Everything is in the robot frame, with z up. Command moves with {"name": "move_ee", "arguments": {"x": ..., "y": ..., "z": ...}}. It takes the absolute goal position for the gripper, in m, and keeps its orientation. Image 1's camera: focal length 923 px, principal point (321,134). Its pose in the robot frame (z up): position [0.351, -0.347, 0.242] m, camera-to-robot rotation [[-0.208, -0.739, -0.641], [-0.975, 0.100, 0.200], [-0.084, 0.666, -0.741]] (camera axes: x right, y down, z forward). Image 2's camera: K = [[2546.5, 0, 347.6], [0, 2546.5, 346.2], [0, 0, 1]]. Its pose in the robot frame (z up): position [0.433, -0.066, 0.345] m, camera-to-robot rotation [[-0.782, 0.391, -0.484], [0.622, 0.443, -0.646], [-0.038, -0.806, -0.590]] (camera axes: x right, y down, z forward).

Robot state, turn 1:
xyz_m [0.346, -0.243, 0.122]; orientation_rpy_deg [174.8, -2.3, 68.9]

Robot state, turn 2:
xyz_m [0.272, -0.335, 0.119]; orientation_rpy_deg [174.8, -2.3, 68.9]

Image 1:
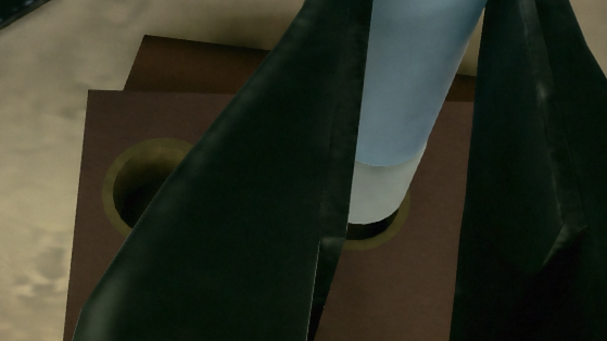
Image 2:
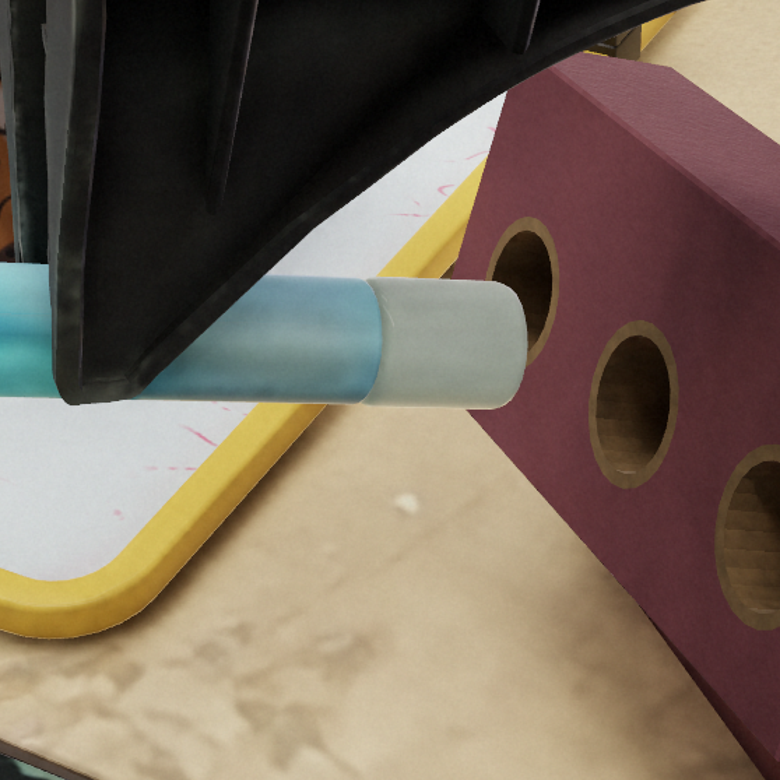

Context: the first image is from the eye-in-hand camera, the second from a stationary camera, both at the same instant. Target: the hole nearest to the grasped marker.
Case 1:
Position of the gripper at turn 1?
[0.346, -0.243, 0.122]

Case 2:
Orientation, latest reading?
[174.8, -2.3, 68.9]
